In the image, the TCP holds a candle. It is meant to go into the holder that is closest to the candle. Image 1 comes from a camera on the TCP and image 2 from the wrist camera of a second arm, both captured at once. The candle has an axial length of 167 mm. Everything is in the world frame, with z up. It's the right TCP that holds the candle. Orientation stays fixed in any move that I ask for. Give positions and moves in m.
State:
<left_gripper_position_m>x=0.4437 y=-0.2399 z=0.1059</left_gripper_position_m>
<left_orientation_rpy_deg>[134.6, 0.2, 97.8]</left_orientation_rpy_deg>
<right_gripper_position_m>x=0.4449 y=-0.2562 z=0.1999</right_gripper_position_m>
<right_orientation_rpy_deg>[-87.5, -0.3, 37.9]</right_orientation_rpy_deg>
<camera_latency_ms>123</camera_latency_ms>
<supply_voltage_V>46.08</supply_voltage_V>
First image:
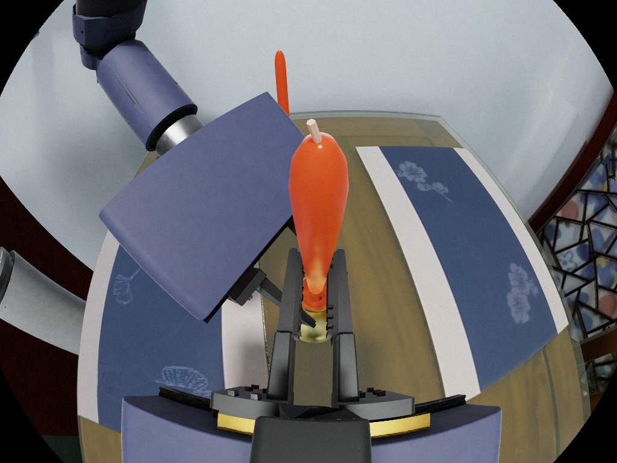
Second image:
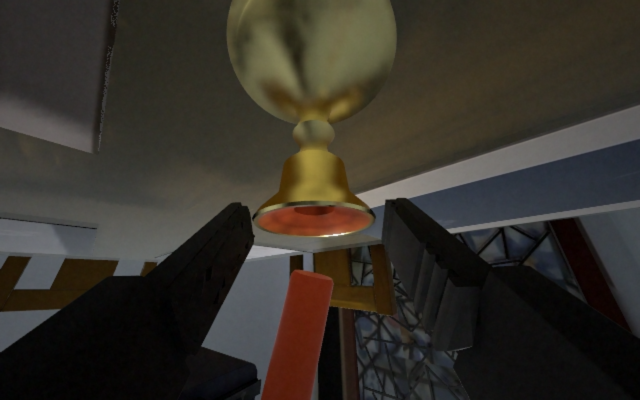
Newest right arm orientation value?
[-87.5, -0.3, 37.9]
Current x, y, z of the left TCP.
x=0.4437 y=-0.2399 z=0.1059
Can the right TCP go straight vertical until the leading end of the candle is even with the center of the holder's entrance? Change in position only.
x=0.0000 y=0.0000 z=-0.0135
